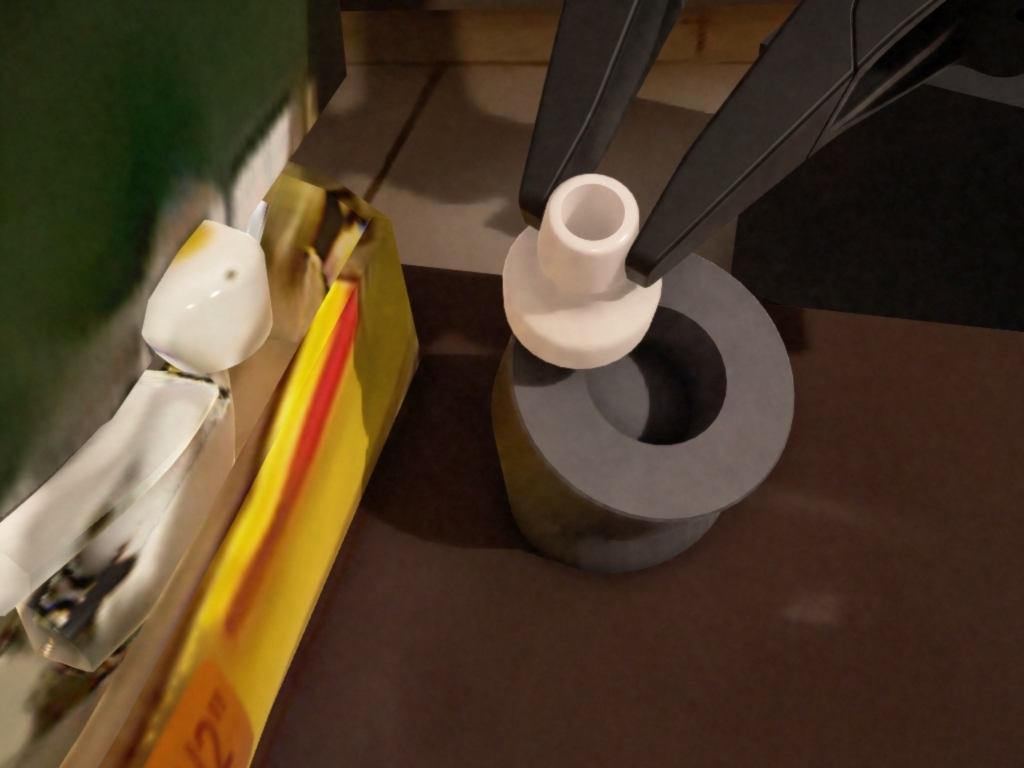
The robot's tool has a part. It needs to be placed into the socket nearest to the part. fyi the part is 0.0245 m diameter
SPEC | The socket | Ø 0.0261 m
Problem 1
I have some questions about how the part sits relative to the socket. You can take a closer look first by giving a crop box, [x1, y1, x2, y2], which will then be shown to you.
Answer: [360, 0, 880, 520]
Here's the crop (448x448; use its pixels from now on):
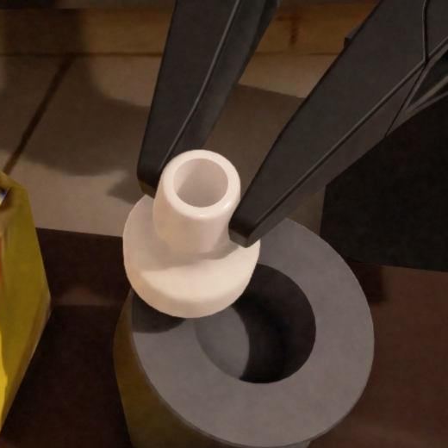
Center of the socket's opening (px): [255, 321]
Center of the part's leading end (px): [188, 258]
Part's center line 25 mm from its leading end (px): [198, 193]
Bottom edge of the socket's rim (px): [258, 383]
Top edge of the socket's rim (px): [251, 262]
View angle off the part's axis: 24 degrees
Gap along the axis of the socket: 1.0 cm
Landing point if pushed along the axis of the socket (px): [177, 278]
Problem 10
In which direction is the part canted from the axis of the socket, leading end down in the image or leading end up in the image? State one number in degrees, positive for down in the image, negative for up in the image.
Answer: -1
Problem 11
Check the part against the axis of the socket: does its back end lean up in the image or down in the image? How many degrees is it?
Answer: Down, 1 degree
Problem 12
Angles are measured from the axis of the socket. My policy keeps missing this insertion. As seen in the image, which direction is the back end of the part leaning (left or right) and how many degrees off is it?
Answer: Left, 10 degrees
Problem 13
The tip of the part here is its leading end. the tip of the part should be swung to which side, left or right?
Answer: left
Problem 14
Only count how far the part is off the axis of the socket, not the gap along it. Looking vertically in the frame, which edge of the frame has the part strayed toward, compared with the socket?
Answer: The top edge
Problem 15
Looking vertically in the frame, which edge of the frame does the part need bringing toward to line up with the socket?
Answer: The bottom edge
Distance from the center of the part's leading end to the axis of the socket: 1.8 cm
